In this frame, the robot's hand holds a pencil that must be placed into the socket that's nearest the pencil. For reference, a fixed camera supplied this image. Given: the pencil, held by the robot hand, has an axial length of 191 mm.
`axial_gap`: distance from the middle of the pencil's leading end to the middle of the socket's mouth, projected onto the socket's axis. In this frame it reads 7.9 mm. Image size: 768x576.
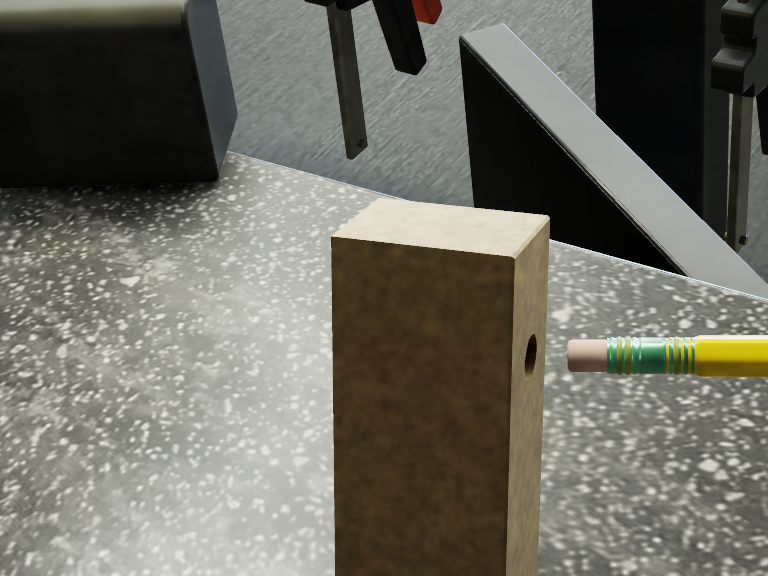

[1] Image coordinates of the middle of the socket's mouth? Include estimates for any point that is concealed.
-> (530, 357)
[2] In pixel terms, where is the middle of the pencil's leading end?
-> (567, 355)
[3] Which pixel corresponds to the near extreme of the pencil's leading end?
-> (567, 355)
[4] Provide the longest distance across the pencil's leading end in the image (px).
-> 32 px
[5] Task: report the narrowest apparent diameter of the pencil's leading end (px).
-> 1 px
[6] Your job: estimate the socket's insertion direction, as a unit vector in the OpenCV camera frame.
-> [-0.94, -0.11, 0.32]
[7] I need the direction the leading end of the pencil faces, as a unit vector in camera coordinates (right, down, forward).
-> [-0.99, 0.01, 0.14]
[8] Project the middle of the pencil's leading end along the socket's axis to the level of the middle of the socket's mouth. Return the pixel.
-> (527, 350)
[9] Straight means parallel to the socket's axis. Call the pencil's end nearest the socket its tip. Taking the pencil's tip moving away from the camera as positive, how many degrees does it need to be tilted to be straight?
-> 10°
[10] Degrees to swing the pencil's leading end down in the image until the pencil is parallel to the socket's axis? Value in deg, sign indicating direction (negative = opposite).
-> -7
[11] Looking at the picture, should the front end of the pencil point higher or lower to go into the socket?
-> higher
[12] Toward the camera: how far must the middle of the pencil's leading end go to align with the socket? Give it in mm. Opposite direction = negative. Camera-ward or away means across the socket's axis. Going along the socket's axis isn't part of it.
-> -3.3
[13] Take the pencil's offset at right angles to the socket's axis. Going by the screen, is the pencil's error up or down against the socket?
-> The error is up on the screen.
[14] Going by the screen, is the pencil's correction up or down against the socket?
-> The correction is down on the screen.
